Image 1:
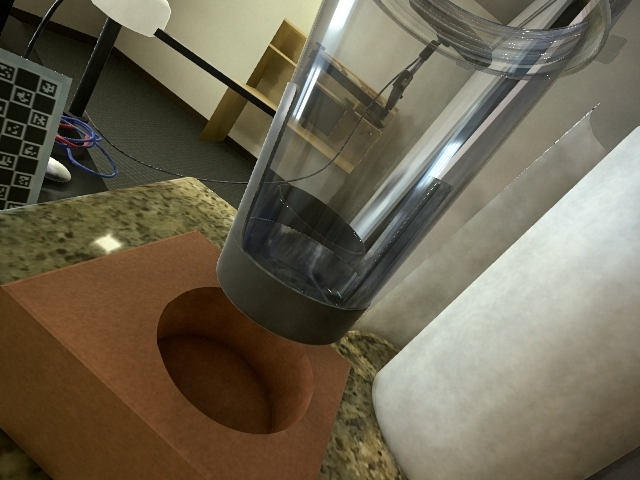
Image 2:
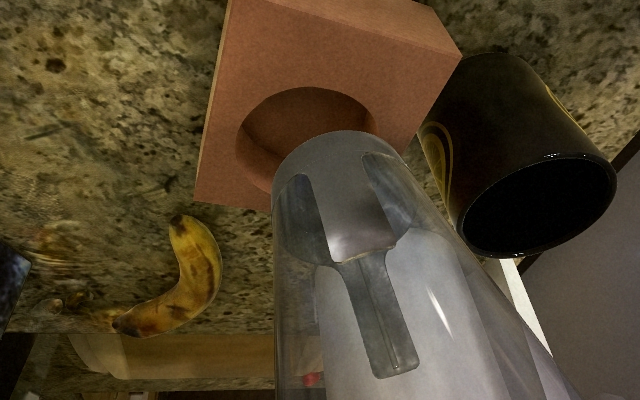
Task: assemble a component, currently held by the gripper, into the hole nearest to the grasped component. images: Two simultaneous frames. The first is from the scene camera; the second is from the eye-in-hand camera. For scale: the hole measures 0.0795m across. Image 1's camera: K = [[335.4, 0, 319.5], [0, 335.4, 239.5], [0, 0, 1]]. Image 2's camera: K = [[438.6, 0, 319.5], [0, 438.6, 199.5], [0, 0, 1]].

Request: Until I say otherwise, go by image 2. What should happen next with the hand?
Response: Swing the component's rear end 6 degrees to the left and 6 degrees away from the viewer, pivoting on its leading end. Shift the component 12.5 mm to the left and 3.3 mm toward the viewer. Then push it straight in.
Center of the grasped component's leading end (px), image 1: [282, 296]
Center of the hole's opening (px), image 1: [244, 348]
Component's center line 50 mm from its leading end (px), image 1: [335, 207]
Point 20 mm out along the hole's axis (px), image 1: [267, 320]
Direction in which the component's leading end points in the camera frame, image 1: [-0.50, 0.83, 0.26]
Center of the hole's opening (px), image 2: [308, 150]
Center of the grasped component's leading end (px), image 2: [337, 186]
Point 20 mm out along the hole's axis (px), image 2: [311, 175]
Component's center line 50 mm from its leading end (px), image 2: [361, 257]
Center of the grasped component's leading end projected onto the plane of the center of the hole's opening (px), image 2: [331, 151]
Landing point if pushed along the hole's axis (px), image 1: [252, 332]

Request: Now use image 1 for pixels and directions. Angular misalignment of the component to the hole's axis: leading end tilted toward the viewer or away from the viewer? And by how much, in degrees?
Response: Toward, 3 degrees

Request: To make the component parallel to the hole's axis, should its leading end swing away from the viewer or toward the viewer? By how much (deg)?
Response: Away, 3 degrees
